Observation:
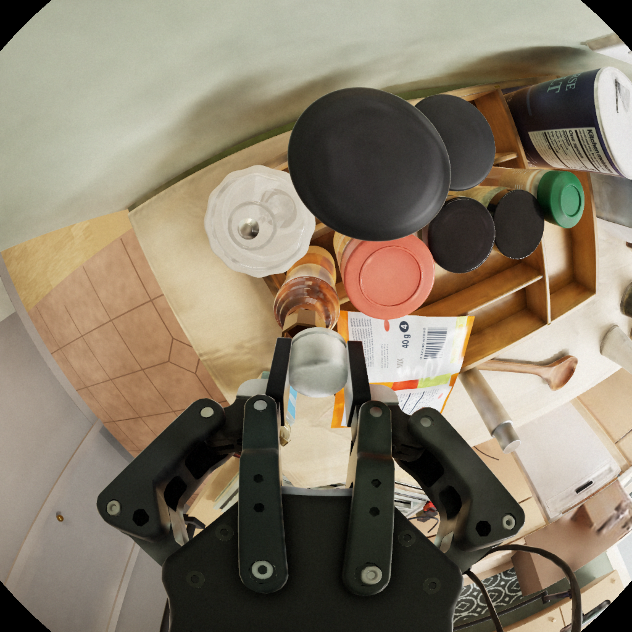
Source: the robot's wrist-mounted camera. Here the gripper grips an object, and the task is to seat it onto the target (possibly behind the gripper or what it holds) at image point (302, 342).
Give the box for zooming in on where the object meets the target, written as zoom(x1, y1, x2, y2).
zoom(250, 300, 380, 430)
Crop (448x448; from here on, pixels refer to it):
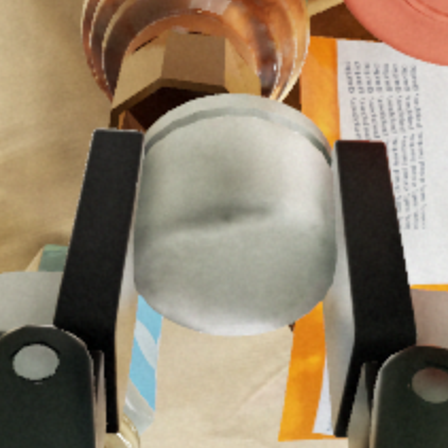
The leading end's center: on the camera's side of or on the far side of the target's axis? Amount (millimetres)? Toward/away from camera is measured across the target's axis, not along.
Far side, 0.4 mm
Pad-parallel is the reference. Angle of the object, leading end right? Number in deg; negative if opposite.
0
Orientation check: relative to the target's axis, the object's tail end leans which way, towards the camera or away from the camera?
Away
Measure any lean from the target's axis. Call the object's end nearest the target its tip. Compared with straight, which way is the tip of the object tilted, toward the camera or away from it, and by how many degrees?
Toward the camera, 7°
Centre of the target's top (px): (182, 147)
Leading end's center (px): (234, 174)
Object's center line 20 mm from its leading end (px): (233, 274)
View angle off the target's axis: 32°
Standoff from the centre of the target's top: 6.0 mm
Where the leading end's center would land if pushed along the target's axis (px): (234, 152)
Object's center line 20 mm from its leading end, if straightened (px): (233, 259)
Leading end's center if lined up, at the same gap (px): (180, 169)
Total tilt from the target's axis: 7°
